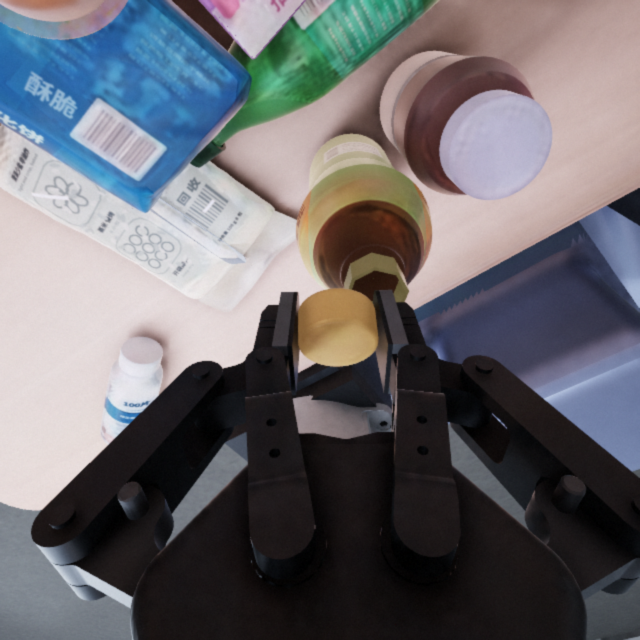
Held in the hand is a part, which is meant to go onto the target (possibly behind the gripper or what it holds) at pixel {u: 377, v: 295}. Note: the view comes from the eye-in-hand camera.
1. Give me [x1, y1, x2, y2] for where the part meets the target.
[250, 200, 470, 420]
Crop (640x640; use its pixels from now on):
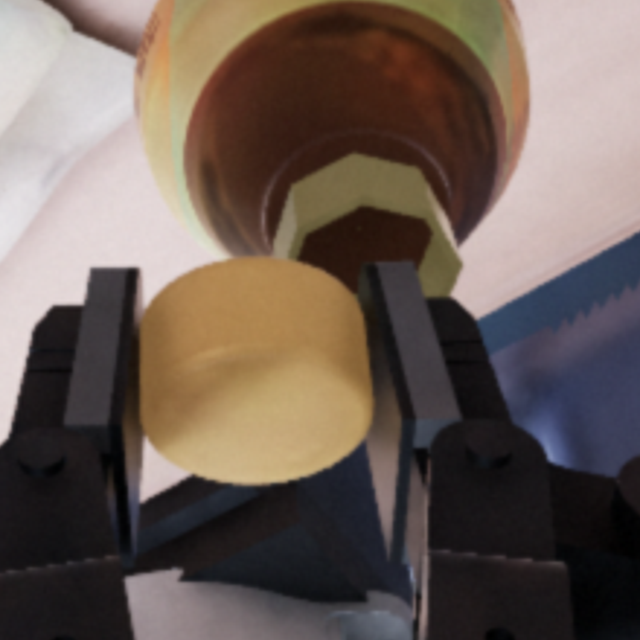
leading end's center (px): [251, 329]
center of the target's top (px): [369, 277]
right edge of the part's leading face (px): [363, 316]
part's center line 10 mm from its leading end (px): [254, 386]
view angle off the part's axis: 50°
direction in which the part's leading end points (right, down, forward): [-0.02, -0.78, 0.63]
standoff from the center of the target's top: 5.1 mm
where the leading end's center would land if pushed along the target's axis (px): [250, 308]

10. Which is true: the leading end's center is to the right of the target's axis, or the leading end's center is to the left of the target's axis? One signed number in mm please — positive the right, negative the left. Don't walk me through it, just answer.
-17.0

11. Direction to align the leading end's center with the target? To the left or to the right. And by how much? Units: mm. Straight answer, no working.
17.0 mm right

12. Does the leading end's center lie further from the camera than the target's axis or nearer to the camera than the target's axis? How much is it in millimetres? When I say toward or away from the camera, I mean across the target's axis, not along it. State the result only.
2.7 mm further

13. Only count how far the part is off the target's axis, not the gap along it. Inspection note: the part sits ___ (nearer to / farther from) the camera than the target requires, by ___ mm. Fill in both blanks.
Farther from, 2.7 mm

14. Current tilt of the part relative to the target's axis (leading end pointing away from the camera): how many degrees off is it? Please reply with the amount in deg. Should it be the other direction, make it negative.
-16

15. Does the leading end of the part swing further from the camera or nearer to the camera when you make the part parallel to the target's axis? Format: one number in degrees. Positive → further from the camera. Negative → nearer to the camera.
+16
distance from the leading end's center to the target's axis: 17.3 mm
